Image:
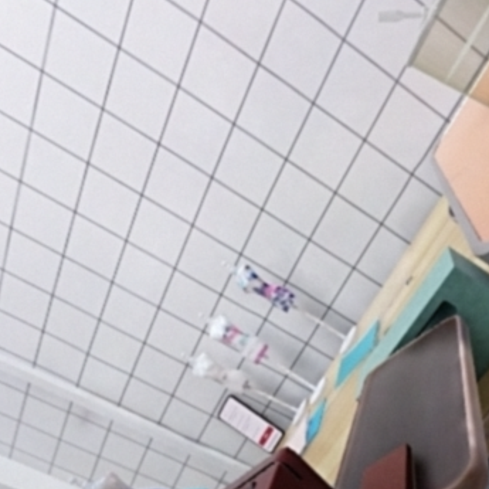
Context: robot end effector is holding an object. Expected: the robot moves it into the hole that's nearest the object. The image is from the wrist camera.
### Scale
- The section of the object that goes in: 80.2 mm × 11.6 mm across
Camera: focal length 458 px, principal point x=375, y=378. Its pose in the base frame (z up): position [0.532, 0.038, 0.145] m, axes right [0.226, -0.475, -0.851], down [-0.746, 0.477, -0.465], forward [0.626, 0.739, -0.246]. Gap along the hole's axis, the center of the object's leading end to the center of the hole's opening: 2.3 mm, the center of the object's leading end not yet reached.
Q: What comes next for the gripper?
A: Tilt the object's tail end 4° right and 4° farther from the camera, pivoting on its leading end. Turn it 19° counterclockwise, as seen from its tail end. Shift the object 1.2 mm right and 3.2 mm farther from the camera. Then push it straight in.
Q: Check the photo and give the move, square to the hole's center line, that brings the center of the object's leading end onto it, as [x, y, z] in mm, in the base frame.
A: [-0.6, 1.7, -2.9]
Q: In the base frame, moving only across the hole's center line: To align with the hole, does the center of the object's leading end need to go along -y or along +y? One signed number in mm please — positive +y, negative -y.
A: 1.7
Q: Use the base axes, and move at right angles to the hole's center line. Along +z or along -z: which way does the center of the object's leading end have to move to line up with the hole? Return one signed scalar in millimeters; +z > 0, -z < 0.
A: -2.9
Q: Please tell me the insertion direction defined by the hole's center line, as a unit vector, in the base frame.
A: [0.94, 0.35, 0.00]
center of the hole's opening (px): x=416, y=350
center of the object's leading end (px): x=414, y=348
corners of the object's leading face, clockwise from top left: x=373, y=367, x=449, y=315, x=459, y=327, x=382, y=378
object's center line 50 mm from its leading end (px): x=410, y=383
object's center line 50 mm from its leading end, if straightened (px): x=417, y=387
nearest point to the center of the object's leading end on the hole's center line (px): x=416, y=352
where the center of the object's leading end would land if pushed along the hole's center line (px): x=414, y=346
